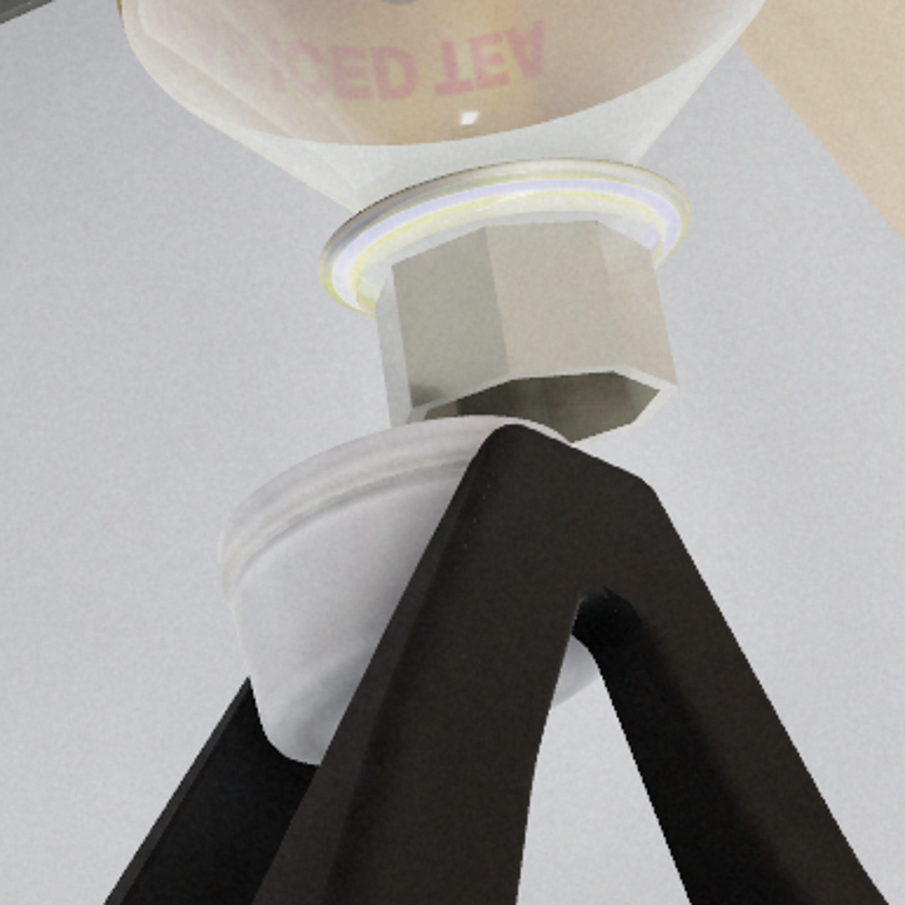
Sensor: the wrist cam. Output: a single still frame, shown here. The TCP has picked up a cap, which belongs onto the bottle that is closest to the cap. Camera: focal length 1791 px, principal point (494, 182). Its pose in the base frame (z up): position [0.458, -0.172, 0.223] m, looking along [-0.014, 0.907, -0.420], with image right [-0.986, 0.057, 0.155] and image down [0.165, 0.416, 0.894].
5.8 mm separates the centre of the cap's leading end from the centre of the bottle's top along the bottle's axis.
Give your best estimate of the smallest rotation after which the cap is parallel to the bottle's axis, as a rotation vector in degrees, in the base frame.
[-8, 7, 0]
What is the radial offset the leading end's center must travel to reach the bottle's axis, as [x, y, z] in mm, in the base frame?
[-12.1, -0.5, 0.0]
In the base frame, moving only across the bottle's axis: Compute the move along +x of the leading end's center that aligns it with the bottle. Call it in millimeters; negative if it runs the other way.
-12
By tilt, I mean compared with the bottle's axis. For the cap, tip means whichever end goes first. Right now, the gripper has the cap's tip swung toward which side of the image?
Left
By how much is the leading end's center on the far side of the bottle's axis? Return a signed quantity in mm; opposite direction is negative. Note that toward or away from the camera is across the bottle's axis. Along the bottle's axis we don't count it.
1
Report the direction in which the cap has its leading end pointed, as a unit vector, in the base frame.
[0.13, 0.15, -0.98]
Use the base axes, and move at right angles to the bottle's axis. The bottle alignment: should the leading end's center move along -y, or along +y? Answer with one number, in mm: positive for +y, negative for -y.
0
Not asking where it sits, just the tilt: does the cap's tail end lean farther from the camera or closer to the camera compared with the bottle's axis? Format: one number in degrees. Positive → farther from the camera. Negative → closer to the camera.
-9
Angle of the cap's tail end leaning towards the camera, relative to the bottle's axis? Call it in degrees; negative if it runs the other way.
9
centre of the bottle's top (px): (534, 416)
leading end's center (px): (399, 510)
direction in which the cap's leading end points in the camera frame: [-0.27, -0.79, 0.54]
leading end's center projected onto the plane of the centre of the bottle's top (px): (390, 442)
